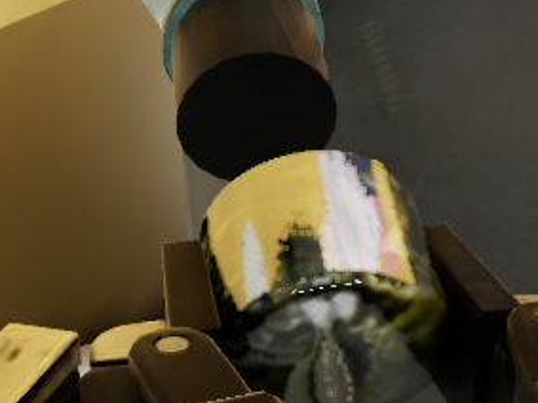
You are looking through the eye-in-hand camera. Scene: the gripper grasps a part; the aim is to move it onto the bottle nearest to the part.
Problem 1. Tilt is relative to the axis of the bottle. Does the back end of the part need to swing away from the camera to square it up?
No

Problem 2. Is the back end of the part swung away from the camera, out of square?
Yes

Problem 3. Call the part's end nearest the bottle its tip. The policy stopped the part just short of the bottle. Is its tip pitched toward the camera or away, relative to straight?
Its tip is pitched toward the camera.

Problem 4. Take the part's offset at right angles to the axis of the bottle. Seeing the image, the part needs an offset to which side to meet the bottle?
The left

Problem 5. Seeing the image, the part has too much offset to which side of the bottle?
The right
